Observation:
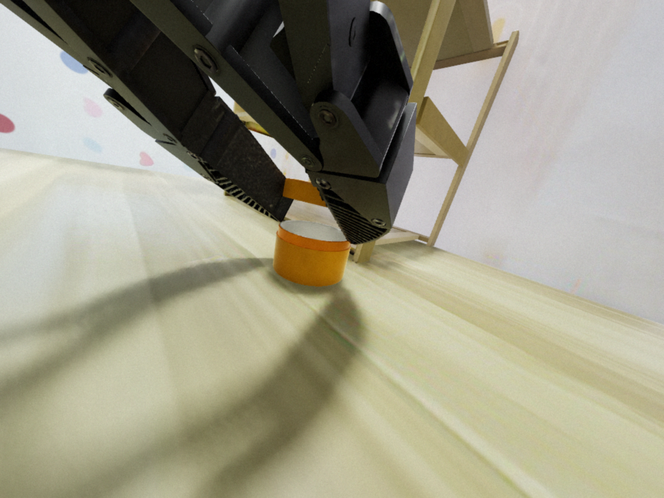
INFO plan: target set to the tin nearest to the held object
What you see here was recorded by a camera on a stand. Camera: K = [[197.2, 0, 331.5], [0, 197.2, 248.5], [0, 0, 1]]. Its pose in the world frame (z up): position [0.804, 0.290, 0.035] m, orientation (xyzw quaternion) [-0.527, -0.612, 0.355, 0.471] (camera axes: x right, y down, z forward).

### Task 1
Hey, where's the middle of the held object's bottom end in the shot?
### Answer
(321, 205)
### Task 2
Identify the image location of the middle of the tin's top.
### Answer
(316, 229)
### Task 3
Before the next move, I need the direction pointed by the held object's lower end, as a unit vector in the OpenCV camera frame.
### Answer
[-0.23, 0.95, 0.21]
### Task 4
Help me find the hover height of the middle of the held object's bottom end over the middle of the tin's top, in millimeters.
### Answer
16.5
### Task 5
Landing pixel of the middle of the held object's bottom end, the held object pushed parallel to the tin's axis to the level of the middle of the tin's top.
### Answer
(317, 229)
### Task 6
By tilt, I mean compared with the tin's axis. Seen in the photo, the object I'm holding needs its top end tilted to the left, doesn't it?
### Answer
Yes
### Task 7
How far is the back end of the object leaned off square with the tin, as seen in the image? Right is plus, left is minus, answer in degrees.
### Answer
2°
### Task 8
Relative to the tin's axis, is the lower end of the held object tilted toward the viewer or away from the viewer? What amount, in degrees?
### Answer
5° toward
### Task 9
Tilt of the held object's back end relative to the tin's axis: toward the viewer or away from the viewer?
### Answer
away
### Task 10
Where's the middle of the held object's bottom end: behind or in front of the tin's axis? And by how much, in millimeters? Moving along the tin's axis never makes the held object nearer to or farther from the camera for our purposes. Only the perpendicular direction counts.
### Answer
Can't tell exactly from this view: probably between 3.0 mm in front and 10.0 mm behind. A closer look or another angle would help.
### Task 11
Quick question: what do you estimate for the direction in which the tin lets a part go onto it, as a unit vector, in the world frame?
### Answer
[0.00, 0.00, -1.00]
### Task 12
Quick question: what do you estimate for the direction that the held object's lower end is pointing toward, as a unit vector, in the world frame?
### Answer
[0.09, -0.03, -1.00]
